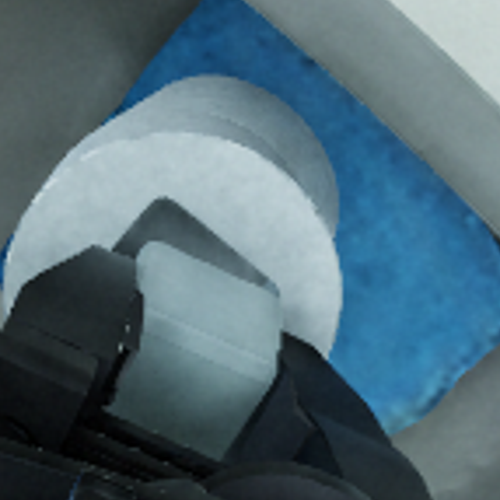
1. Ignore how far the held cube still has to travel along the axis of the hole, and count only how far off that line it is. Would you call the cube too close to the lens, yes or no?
No

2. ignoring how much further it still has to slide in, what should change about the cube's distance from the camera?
make it closer

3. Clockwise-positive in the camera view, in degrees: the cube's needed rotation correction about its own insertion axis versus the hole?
15°

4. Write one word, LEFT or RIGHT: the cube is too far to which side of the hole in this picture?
RIGHT

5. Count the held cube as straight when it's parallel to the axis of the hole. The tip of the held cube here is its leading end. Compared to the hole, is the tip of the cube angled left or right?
Right.

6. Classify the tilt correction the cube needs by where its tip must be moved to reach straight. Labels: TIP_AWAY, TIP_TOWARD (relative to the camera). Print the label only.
TIP_AWAY

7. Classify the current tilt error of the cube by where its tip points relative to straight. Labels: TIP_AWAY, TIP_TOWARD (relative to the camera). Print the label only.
TIP_TOWARD

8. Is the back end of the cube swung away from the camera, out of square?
Yes
